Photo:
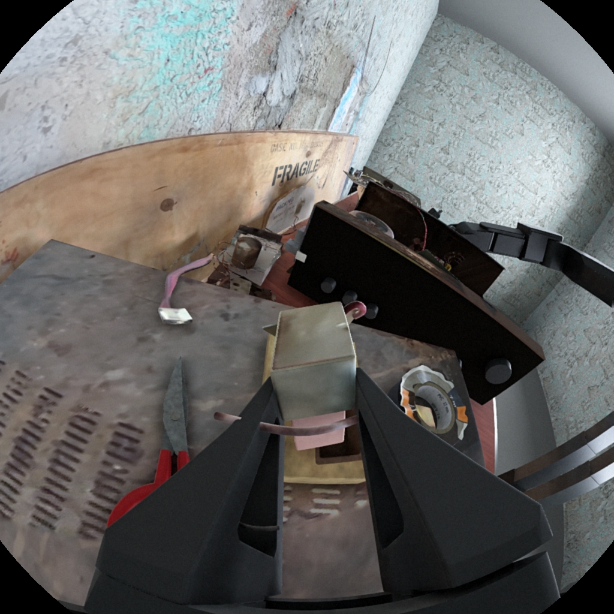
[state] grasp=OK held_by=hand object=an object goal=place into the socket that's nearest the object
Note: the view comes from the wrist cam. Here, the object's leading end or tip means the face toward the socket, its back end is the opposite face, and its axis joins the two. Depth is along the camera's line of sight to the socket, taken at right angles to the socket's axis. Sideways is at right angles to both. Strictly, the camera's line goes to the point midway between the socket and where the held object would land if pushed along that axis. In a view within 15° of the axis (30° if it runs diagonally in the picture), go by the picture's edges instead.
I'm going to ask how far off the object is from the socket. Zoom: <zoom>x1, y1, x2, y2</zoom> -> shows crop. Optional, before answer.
<zoom>230, 270, 460, 500</zoom>
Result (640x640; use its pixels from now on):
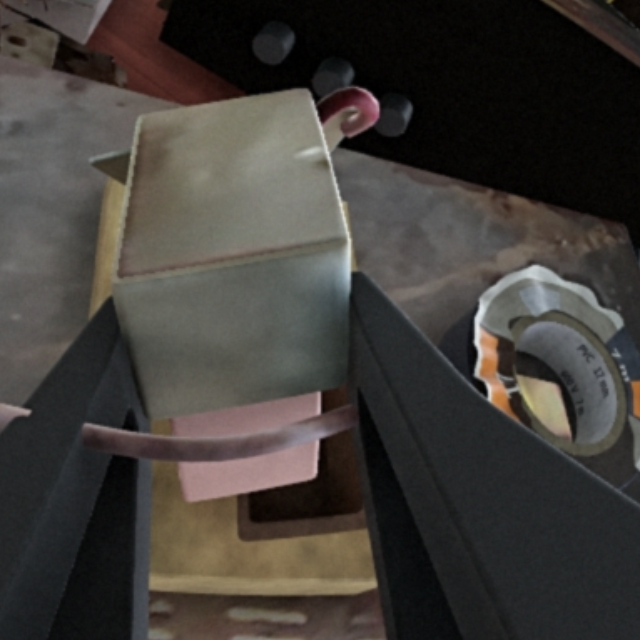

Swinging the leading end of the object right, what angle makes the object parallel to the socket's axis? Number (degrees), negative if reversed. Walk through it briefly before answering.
Leading end at (247, 407)
30 mm back along its center line: (229, 280)
If it were straight, that would be at (324, 326)
The difference has a component of 100.6 px left
At about 6.93 px/mm, that's 100.6 / 6.93 = 14.5 mm
Its back end leans asin(14.5 / 30) = 29° that way, so its leading end points right
=> -29

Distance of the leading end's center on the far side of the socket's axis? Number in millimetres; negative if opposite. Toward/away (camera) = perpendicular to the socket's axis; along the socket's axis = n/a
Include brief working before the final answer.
Leading end at (247, 407), socket at (302, 427)
Gap along the axis ≈ 9.8 mm
Pushed straight in, it lands at (227, 426)
Its miss has a component of 54.6 px to the near side
Scale that way ≈ 4.58 px/mm
Offset = 54.6 / 4.58 = 11.9 mm
=> -11.9
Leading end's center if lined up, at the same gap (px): (325, 407)
